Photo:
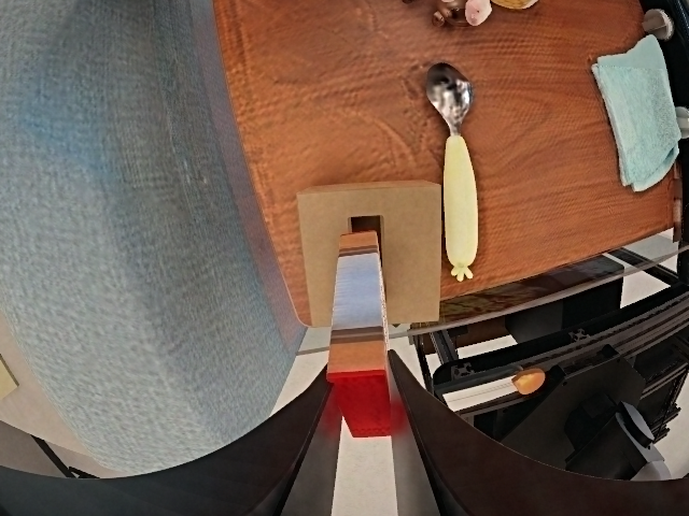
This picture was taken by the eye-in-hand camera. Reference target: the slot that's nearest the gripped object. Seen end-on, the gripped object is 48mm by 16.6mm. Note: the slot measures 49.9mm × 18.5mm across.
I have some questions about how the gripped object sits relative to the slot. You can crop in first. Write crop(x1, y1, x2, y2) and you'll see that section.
crop(200, 160, 520, 480)
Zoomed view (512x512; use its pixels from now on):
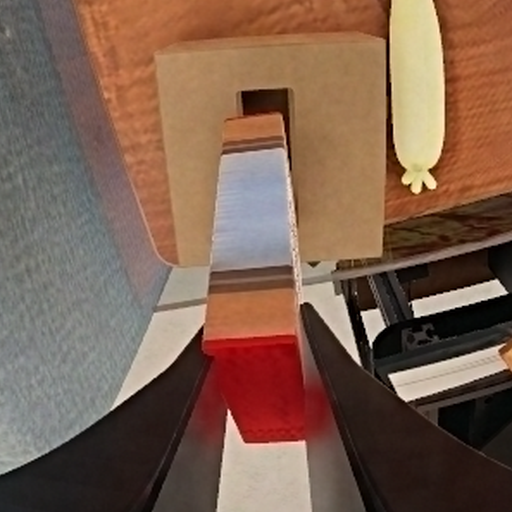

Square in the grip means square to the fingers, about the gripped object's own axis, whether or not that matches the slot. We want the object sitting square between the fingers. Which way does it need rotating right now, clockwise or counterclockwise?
It needs rotating clockwise, by 7°.

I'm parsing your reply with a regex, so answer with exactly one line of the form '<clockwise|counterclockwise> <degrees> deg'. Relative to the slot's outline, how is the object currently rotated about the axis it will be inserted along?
counterclockwise 5 deg

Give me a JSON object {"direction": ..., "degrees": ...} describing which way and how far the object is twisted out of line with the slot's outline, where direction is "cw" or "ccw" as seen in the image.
{"direction": "ccw", "degrees": 5}

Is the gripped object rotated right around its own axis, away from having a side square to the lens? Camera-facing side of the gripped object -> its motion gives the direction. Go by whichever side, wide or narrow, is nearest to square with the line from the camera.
no

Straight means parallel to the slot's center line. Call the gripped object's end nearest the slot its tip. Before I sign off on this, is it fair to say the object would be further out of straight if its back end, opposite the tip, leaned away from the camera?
Yes

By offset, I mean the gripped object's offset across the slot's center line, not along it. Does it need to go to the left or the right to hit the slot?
right

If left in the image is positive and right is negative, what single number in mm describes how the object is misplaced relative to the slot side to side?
+1.7 mm

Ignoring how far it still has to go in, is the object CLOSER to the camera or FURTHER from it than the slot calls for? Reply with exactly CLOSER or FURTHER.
FURTHER

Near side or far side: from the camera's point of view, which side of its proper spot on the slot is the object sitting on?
Far side

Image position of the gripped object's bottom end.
(264, 178)

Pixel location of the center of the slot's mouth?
(268, 163)

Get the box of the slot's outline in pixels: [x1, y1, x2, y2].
[235, 87, 298, 233]

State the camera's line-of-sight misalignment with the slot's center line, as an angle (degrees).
18°

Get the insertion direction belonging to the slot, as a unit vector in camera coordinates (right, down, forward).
[0.06, -0.30, 0.95]

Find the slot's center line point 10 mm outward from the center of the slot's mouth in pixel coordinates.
(269, 173)

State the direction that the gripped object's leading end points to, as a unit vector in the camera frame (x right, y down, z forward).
[0.04, -0.59, 0.81]

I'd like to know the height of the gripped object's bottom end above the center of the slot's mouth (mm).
9.9 mm

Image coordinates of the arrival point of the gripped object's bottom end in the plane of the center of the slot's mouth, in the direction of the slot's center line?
(263, 168)

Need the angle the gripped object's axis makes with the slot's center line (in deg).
19°
